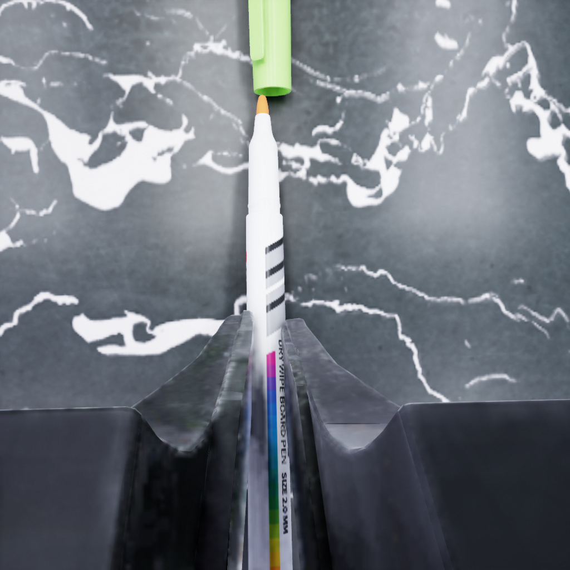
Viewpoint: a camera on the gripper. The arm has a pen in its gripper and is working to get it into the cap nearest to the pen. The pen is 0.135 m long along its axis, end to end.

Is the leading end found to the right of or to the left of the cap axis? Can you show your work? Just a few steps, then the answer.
Leading end at [262, 95], cap at [272, 91]
Gap along the axis ≈ 1.8 mm
Pushed straight in, it lands at [262, 88]
Its miss has a component of 10.4 px to the left
Scale that way ≈ 3.5 px/mm
Offset = 10.4 / 3.5 = 3.0 mm
Final answer: Left
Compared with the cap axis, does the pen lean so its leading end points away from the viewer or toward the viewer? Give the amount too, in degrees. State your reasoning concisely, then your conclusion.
If it were straight, the pen would be seen about 76° from end-on
It's seen about 60° from end-on
Its rear end leans 76 - 60 = 16° toward the viewer, so its leading end points away from the viewer
Final answer: 16° away
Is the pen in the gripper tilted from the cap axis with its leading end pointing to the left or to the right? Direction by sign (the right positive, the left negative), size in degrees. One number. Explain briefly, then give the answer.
Leading end at [262, 95]
50 mm back along its center line: [265, 267]
If it were straight, that would be at [267, 272]
The difference has a component of 1.6 px to the left
At about 3.61 px/mm, that's 1.6 / 3.61 = 0.4 mm
Its rear end leans asin(0.4 / 50) = 0° that way
Final answer: 0
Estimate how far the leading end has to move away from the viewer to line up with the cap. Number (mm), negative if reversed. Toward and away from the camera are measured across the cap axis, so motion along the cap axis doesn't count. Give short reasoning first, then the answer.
Leading end at [262, 95], cap at [272, 91]
Gap along the axis ≈ 1.8 mm
Pushed straight in, it lands at [262, 88]
Its miss has a component of 2.9 px toward the viewer
Scale that way ≈ 0.94 px/mm
Offset = 2.9 / 0.94 = 3.1 mm
Final answer: 3.1
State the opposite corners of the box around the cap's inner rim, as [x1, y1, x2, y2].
[256, 87, 288, 95]
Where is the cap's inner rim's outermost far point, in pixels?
[272, 95]
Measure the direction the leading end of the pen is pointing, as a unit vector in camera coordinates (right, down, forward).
[-0.02, -0.98, 0.20]
